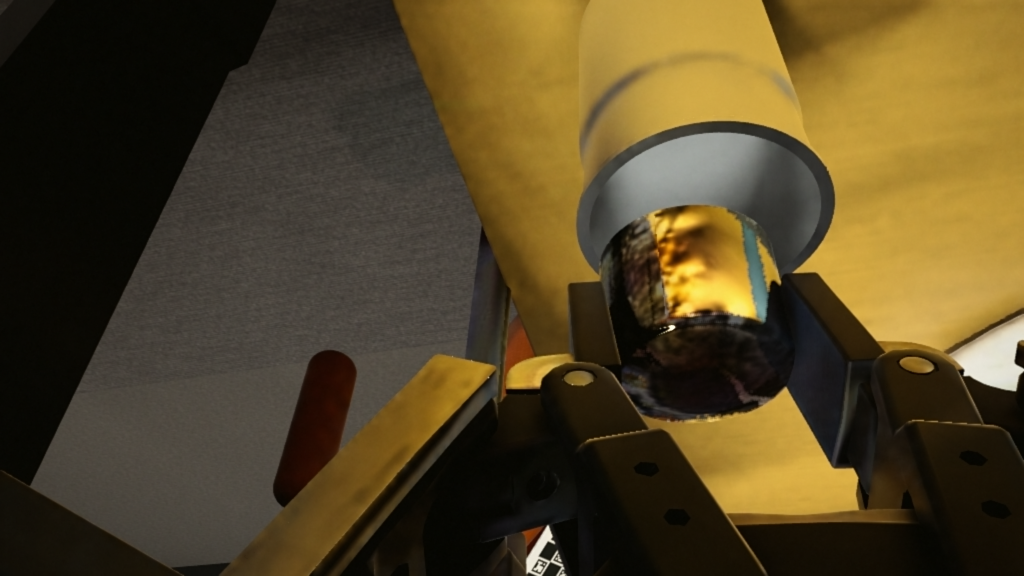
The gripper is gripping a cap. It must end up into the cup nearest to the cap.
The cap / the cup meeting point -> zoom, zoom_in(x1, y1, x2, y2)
zoom_in(370, 30, 820, 480)
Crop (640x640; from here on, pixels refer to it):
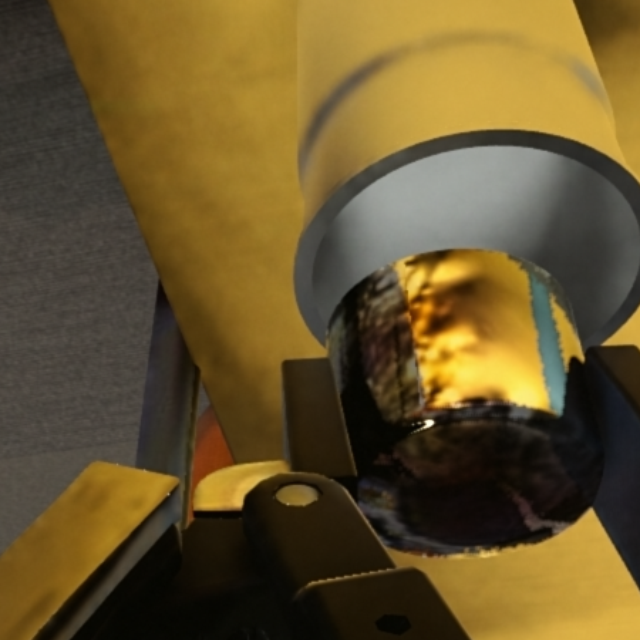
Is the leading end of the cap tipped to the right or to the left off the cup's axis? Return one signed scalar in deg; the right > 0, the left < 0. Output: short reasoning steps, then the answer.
Leading end at (447, 331)
30 mm back along its center line: (468, 492)
If it were straight, that would be at (470, 489)
The difference has a component of 2.3 px to the left
At about 7.39 px/mm, that's 2.3 / 7.39 = 0.3 mm
Its tail end leans asin(0.3 / 30) = 1° that way, so its leading end points to the right
Final answer: 1
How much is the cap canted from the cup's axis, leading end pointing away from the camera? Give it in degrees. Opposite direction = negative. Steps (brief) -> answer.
Leading end at (447, 331)
30 mm back along its center line: (468, 492)
If it were straight, that would be at (470, 489)
The difference has a component of 3.2 px further from the camera
At about 4.22 px/mm, that's 3.2 / 4.22 = 0.8 mm
Its tail end leans asin(0.8 / 30) = 2° that way, so its leading end points nearer to the camera
Final answer: -2
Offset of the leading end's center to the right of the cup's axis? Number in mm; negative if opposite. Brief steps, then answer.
Leading end at (447, 331), cup at (472, 271)
Gap along the axis ≈ 12.4 mm
Pushed straight in, it lands at (439, 276)
Its miss has a component of 33.7 px to the left
Scale that way ≈ 6.35 px/mm
Offset = 33.7 / 6.35 = 5.3 mm
Final answer: -5.3
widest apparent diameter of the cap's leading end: 247 px
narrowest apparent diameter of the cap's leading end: 160 px
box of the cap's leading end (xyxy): [325, 243, 572, 406]
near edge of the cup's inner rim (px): (454, 145)
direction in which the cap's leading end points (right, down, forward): [0.04, -0.76, 0.65]
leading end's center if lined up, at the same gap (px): (482, 326)
